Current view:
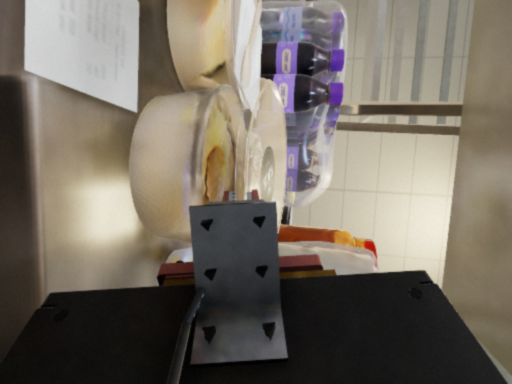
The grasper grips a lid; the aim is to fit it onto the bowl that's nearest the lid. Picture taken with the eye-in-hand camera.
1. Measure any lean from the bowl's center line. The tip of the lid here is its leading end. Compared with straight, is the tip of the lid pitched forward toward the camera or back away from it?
The tip is pitched back away from the camera.
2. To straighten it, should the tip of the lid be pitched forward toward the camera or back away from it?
The tip should be pitched forward toward the camera.
